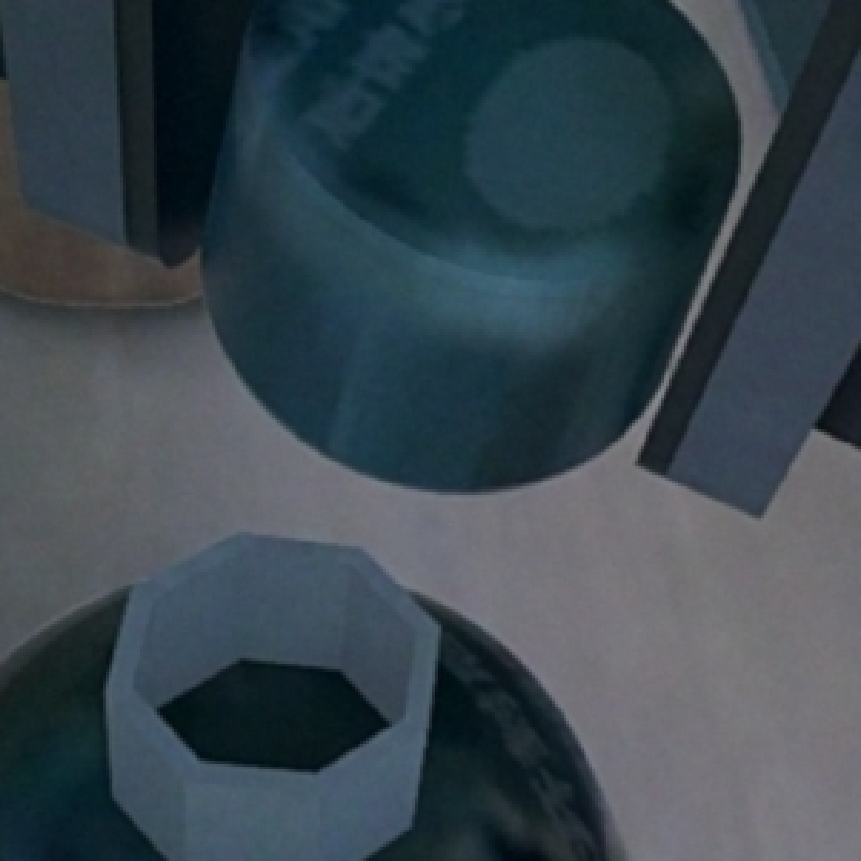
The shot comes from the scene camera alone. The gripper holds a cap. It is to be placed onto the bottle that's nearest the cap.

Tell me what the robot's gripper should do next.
Swing the cap's upper end 5° left and 4° away from the camera, pivoting on its lower end. Move the cap 7 mm left and 2 mm towards the camera. Then push it straight on.
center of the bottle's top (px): (278, 657)
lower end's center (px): (443, 309)
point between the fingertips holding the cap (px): (499, 155)
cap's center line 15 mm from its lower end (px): (503, 84)
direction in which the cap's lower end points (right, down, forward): [-0.33, 0.55, 0.77]
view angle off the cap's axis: 43°
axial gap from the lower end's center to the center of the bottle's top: 28 mm
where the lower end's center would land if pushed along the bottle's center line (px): (399, 635)
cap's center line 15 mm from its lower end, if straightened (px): (476, 65)
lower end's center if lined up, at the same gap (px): (295, 324)
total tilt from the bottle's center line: 6°
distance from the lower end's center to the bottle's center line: 7 mm
